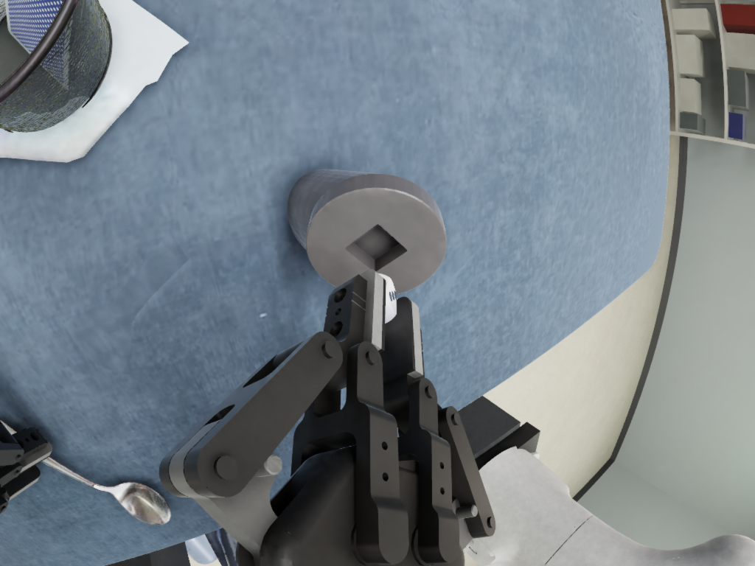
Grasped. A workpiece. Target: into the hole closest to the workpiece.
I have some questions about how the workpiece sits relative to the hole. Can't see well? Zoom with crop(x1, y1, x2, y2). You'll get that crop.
crop(300, 180, 440, 320)
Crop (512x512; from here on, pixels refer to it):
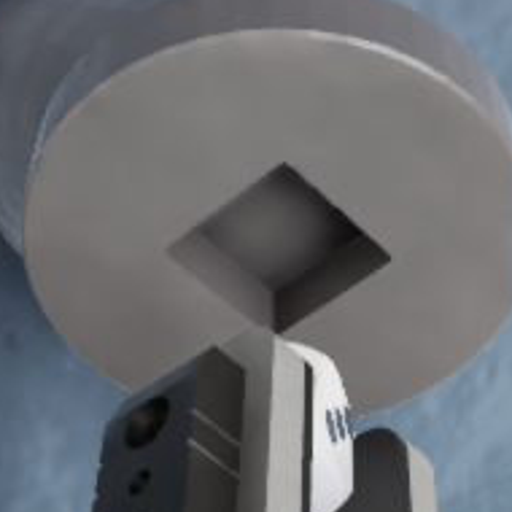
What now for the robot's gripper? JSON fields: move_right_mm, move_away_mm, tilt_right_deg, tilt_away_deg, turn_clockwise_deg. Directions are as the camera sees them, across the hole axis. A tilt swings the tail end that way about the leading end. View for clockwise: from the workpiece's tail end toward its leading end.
{"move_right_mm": 0.5, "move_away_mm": 0.1, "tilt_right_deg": 1, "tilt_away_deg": 0, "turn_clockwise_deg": -25}
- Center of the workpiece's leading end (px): [274, 387]
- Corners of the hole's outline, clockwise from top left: [161, 250], [284, 160], [394, 259], [273, 338]
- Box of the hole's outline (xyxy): [161, 160, 394, 338]
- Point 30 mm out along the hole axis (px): [278, 415]
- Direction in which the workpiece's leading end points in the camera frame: [0.01, -0.72, 0.70]
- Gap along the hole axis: 25 mm
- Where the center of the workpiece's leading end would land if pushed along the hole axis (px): [274, 253]
